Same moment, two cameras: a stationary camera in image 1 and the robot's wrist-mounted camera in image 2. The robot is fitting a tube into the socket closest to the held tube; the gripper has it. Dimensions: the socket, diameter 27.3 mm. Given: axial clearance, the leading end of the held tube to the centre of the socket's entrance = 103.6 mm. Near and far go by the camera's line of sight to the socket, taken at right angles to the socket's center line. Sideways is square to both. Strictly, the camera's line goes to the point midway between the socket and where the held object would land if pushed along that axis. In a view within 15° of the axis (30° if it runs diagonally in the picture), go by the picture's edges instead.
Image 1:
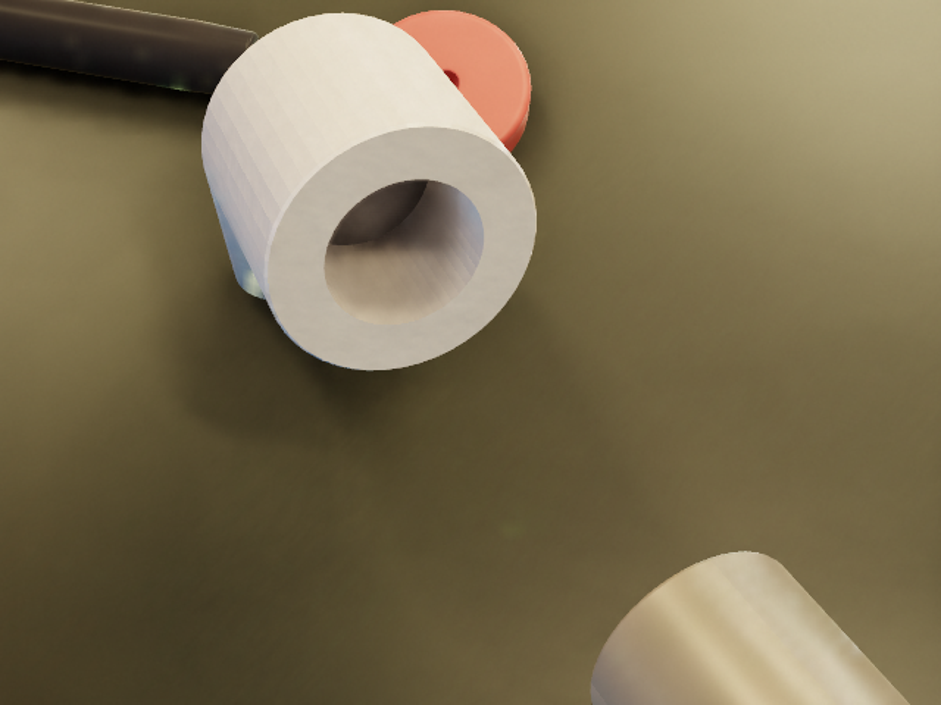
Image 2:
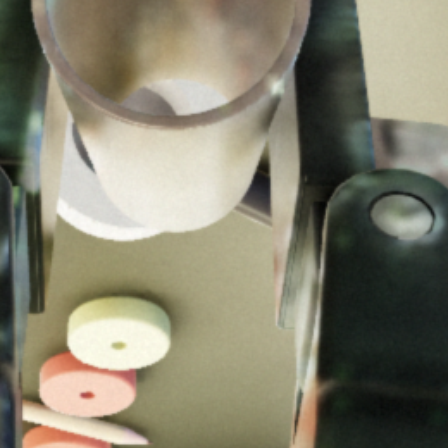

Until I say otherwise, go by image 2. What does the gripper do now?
Tilt the tube's rear end 5 deg right and 2 deg down in the image, pivoting on its leading end. Shift the tube 18 mm up in the image. Then guide it straight in.

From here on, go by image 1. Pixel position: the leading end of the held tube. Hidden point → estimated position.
(691, 642)

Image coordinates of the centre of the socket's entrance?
(405, 254)

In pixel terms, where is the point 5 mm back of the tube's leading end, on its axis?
(719, 676)

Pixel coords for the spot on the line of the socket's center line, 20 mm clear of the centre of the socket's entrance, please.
(449, 322)

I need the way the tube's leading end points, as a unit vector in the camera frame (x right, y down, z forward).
[-0.45, -0.55, 0.70]

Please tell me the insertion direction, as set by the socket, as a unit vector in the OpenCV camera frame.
[-0.36, -0.56, 0.74]

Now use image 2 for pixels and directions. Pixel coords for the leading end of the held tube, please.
(175, 150)

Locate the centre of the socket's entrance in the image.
(133, 125)

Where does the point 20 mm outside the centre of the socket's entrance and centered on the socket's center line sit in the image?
(138, 112)

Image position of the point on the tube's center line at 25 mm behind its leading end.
(175, 121)

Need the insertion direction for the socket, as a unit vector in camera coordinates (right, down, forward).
[-0.10, 0.11, 0.99]

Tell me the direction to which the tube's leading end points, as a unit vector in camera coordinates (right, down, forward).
[-0.01, 0.14, 0.99]

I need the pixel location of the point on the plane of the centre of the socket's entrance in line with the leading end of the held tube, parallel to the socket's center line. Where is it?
(135, 205)

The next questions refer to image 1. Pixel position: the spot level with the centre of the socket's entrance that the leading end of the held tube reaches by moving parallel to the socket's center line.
(373, 166)
